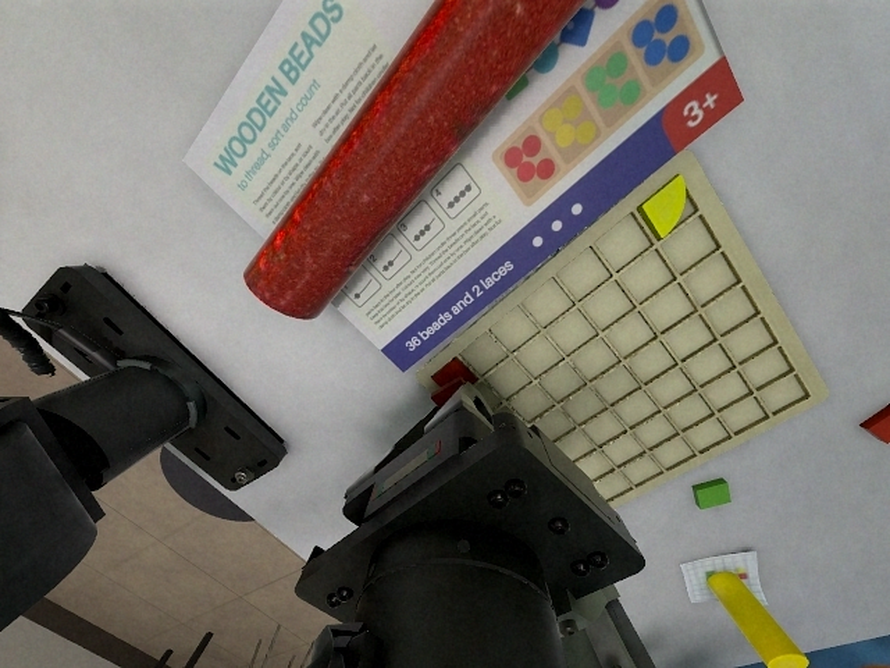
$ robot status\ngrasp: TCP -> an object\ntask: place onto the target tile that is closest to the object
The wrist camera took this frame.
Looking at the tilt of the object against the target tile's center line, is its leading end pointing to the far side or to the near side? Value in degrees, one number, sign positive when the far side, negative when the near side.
-2
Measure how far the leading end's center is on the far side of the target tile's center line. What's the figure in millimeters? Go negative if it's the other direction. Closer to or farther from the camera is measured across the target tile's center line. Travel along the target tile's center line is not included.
+4.0
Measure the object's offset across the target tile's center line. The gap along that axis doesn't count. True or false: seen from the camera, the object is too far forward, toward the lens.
False
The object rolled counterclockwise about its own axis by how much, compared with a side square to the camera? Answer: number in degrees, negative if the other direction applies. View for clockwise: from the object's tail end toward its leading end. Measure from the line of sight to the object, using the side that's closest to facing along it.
+35
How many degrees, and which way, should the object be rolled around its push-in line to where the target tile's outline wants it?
9° counterclockwise.
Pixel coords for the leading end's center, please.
(455, 397)
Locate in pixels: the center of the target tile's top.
(454, 379)
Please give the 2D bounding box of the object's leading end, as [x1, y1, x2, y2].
[430, 375, 481, 417]
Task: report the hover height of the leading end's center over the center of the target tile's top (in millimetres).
17.5 mm
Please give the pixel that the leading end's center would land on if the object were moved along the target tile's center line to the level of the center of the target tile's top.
(455, 384)
